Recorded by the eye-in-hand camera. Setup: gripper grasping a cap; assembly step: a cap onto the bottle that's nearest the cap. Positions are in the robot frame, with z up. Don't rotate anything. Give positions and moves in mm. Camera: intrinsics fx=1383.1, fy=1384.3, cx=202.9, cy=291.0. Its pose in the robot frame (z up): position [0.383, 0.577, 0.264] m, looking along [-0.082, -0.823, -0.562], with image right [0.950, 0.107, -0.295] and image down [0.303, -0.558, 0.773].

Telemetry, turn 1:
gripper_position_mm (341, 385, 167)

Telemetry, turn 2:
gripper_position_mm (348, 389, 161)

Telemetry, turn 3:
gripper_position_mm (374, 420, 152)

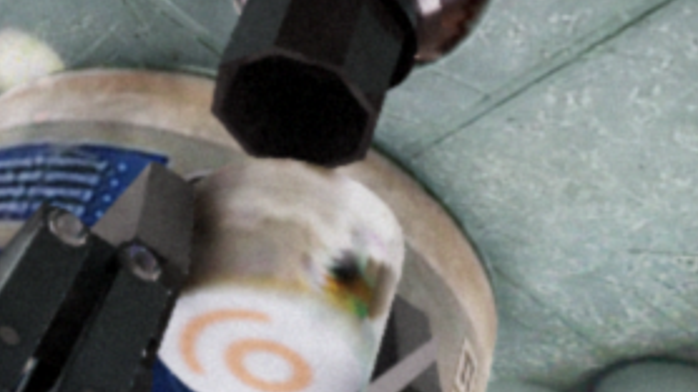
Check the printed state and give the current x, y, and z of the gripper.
(374, 420, 152)
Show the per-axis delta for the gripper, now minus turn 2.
(26, 31, -9)
